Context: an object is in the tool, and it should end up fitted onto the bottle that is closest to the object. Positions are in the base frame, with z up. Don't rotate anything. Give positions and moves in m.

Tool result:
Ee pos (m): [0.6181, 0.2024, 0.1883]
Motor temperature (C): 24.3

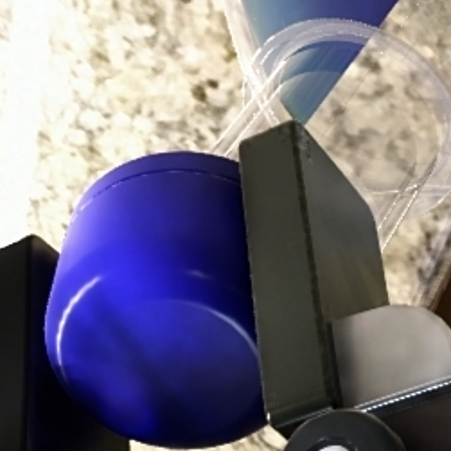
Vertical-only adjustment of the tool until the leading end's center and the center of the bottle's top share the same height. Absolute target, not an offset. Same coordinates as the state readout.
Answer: [0.6181, 0.2024, 0.1755]

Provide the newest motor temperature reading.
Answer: 24.3 C

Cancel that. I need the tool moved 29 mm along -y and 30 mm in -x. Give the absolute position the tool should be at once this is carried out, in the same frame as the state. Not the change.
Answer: [0.5881, 0.1734, 0.1883]
